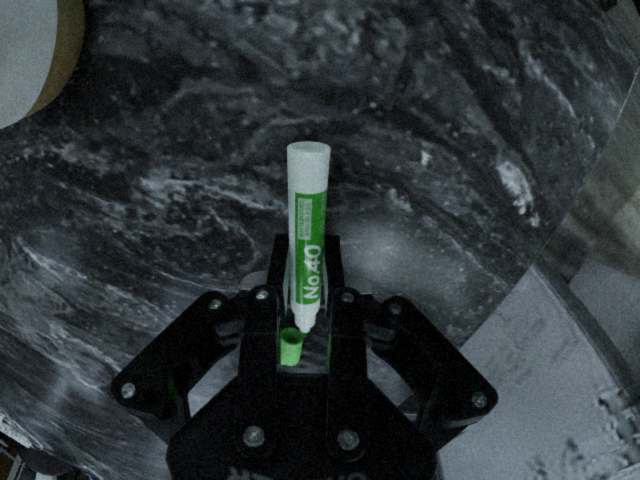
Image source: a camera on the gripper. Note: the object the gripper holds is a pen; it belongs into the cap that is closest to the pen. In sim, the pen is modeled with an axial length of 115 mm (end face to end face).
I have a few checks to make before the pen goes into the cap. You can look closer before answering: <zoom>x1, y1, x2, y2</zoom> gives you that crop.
<zoom>250, 290, 350, 390</zoom>
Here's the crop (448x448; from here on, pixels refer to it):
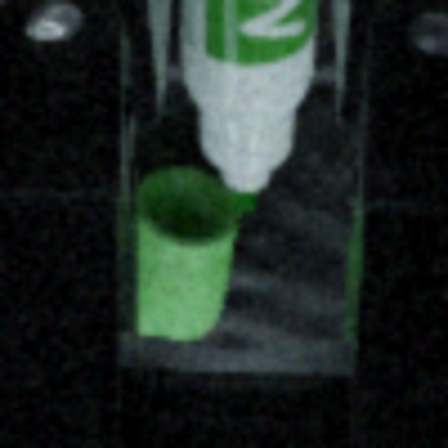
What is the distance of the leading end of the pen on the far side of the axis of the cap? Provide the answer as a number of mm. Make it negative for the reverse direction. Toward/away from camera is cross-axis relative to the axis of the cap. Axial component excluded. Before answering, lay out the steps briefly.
Leading end at (245, 203), cap at (187, 205)
Gap along the axis ≈ 8.3 mm
Pushed straight in, it lands at (233, 240)
Its miss has a component of 20.7 px towards the camera
Scale that way ≈ 5.16 px/mm
Offset = 20.7 / 5.16 = 4.0 mm
Answer: -4.0
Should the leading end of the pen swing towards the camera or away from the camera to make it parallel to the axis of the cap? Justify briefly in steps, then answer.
If it were straight, the pen would be seen about 43° from end-on
It's seen about 40° from end-on
Its back end leans 43 - 40 = 3° towards the camera, so its leading end points away from the camera
Answer: Towards
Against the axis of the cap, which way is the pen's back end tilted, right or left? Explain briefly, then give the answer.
Leading end at (245, 203)
30 mm back along its center line: (247, 47)
If it were straight, that would be at (295, 49)
The difference has a component of 46.3 px left
At about 8.06 px/mm, that's 46.3 / 8.06 = 5.7 mm
Its back end leans asin(5.7 / 30) = 11° that way, so its leading end points right
Answer: Left
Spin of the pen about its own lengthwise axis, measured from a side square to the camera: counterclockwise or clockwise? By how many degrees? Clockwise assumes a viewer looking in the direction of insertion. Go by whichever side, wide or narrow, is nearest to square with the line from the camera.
Unclear from this view: somewhere between 19 degrees clockwise and 10 degrees counterclockwise. I'd look again from closer, or from another side.
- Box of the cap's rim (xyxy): [143, 172, 231, 239]
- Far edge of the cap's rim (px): (197, 174)
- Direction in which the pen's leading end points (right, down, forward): [-0.04, 0.85, 0.53]
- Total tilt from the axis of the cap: 11 degrees
